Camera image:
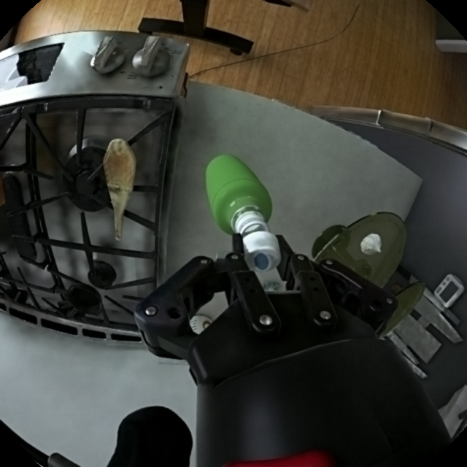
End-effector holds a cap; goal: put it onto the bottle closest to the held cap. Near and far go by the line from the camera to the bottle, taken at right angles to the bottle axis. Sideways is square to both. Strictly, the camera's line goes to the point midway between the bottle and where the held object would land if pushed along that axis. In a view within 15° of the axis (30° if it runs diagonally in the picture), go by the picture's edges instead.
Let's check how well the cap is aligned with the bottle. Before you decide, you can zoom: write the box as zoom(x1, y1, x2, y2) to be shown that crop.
zoom(210, 190, 310, 290)
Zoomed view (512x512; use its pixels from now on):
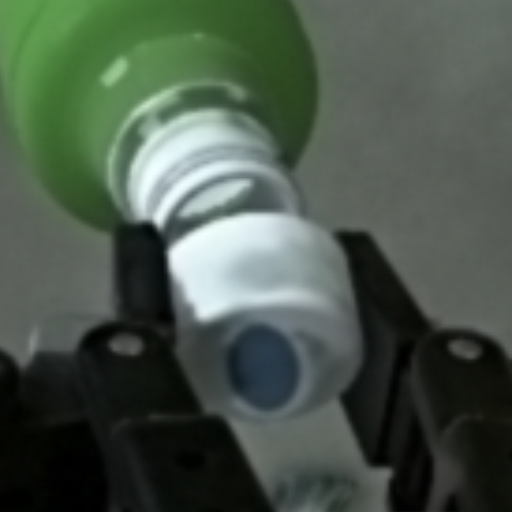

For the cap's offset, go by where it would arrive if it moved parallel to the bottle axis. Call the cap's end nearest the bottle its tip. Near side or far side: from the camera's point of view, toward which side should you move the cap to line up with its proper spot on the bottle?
Far side

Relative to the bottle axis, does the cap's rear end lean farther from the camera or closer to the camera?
Farther

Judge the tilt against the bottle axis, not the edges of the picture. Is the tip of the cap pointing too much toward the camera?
Yes

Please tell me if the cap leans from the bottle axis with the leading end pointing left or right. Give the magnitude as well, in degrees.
Right, 12°

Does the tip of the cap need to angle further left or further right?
Further left
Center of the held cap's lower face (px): (251, 283)
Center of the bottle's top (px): (233, 238)
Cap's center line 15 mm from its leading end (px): (262, 359)
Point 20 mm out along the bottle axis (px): (267, 309)
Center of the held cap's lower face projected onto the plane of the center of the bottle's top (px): (226, 231)
